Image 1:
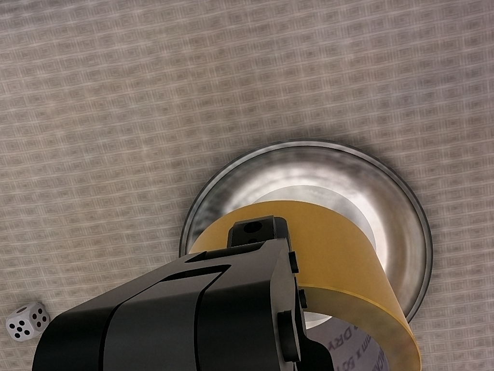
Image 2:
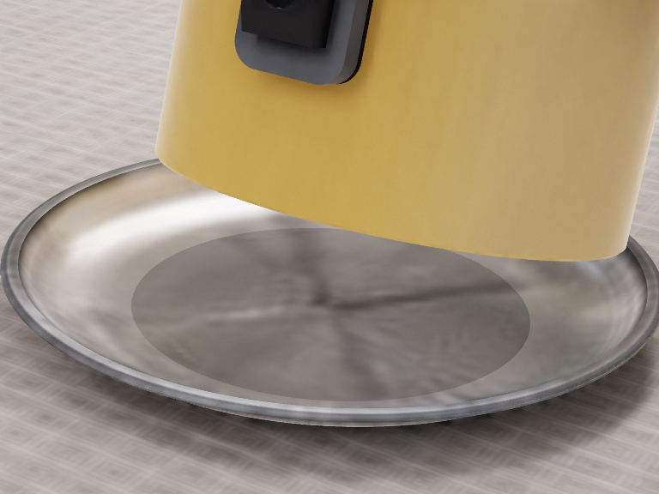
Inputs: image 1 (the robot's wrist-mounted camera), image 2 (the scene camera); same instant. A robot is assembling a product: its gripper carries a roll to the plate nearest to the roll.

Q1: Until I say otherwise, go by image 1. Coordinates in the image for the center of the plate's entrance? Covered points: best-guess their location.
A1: (303, 265)
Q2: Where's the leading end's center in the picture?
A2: (280, 282)
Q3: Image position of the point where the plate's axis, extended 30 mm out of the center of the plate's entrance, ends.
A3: (309, 293)
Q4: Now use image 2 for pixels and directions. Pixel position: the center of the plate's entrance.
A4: (333, 256)
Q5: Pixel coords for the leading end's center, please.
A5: (389, 195)
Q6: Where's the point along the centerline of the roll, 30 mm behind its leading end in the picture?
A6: (419, 51)
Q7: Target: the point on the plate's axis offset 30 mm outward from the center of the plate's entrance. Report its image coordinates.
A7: (341, 123)
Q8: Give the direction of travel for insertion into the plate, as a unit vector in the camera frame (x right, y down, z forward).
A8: [-0.05, 0.92, 0.40]
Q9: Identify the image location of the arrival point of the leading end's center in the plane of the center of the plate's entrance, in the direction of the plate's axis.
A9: (384, 273)
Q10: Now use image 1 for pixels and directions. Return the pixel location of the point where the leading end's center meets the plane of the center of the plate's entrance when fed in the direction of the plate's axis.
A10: (279, 266)
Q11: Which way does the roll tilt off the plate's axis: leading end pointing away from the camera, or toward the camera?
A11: toward
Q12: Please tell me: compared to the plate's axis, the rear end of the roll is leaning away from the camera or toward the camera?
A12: away
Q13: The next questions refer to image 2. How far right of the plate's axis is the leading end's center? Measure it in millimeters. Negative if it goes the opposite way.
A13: 11
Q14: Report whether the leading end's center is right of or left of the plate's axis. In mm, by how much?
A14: right, 11 mm
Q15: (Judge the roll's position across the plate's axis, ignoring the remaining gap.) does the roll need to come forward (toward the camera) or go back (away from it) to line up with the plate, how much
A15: back, 7 mm
